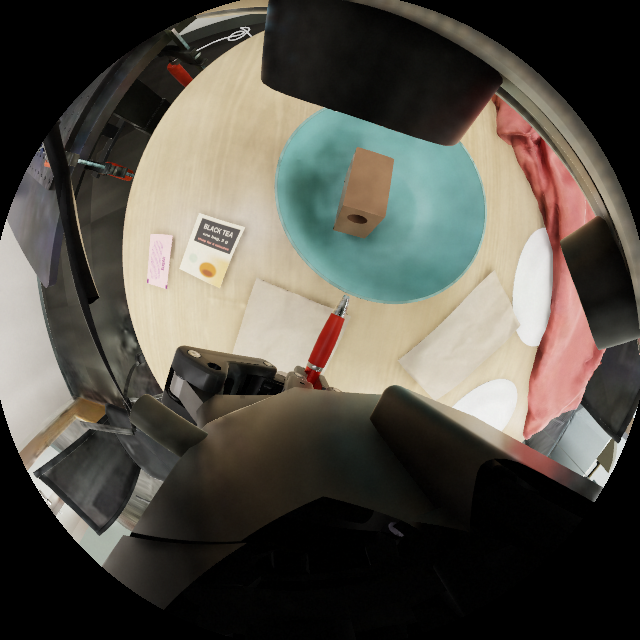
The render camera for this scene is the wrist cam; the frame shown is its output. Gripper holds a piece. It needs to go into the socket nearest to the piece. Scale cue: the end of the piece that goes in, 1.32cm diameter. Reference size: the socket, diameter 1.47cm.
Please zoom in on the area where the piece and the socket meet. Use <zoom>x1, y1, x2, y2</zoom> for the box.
<zoom>280, 180, 480, 380</zoom>
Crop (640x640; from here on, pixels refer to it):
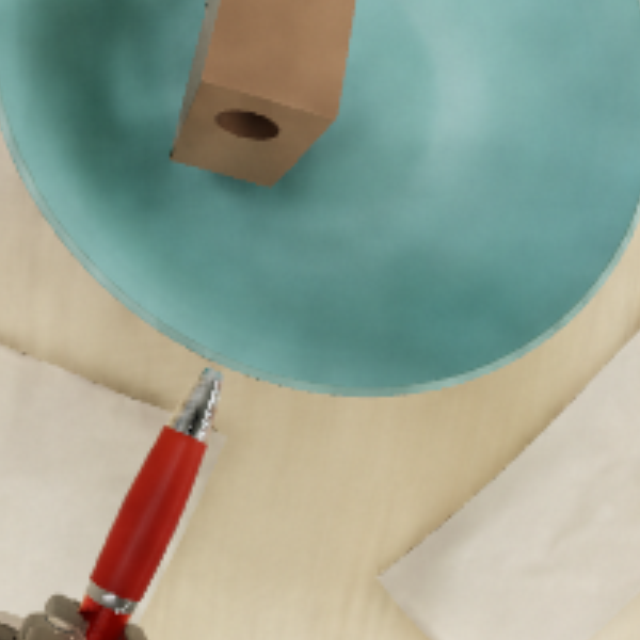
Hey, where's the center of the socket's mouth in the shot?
(247, 125)
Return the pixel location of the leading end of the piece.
(215, 370)
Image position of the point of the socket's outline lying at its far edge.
(245, 137)
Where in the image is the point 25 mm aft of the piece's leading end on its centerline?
(167, 476)
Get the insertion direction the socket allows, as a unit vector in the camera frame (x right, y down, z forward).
[0.23, -0.97, -0.05]
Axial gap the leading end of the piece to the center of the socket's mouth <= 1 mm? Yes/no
no
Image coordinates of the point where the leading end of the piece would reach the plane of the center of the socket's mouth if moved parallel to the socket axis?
(266, 135)
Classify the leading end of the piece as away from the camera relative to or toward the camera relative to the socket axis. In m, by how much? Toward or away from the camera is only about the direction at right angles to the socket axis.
0.003 m away
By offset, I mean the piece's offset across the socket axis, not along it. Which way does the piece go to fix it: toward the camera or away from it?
Toward the camera, 3 mm.
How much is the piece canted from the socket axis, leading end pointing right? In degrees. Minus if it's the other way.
11.2
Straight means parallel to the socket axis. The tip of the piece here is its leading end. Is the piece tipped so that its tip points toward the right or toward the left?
Its tip points toward the right.
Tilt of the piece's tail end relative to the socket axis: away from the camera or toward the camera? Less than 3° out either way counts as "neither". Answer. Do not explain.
neither
